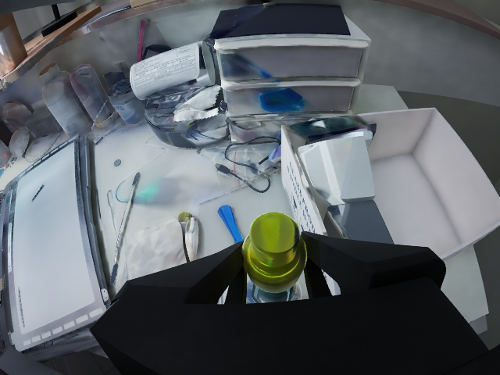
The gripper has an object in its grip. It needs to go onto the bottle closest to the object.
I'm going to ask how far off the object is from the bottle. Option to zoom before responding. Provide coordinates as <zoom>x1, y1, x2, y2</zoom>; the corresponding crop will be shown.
<zoom>190, 210, 340, 360</zoom>
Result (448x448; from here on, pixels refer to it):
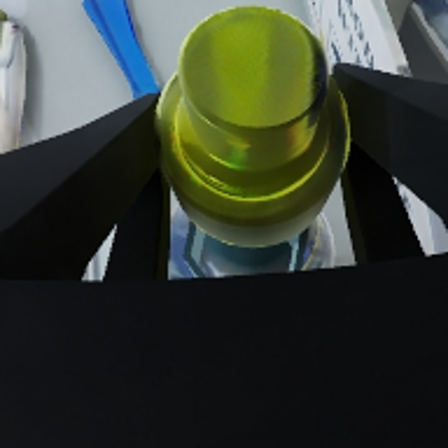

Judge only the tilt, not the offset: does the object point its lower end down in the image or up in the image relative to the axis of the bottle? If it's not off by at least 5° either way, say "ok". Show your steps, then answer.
Lower end at [251, 166]
30 mm back along its center line: [252, 116]
If it were straight, that would be at [252, 107]
The difference has a component of 8.8 px down in the image
At about 6.98 px/mm, that's 8.8 / 6.98 = 1.3 mm
Its rear end leans asin(1.3 / 30) = 2° that way, so its lower end points up in the image
=> ok

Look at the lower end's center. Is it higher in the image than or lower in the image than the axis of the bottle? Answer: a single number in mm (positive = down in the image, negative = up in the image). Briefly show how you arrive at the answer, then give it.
Lower end at [251, 166], bottle at [246, 243]
Gap along the axis ≈ 14.6 mm
Pushed straight on, it lands at [250, 186]
Its miss has a component of 57.4 px up in the image
Scale that way ≈ 5.1 px/mm
Offset = 57.4 / 5.1 = 11.3 mm
=> -11.3

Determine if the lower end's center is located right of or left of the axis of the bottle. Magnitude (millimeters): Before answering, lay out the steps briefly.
Lower end at [251, 166], bottle at [246, 243]
Gap along the axis ≈ 14.6 mm
Pushed straight on, it lands at [250, 186]
Its miss has a component of 5.8 px right
Scale that way ≈ 5.34 px/mm
Offset = 5.8 / 5.34 = 1.1 mm
=> 1.1 mm right

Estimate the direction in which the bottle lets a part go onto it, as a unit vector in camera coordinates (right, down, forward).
[0.08, 0.55, 0.83]

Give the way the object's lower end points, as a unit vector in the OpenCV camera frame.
[0.08, 0.52, 0.85]

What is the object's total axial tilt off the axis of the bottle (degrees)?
2
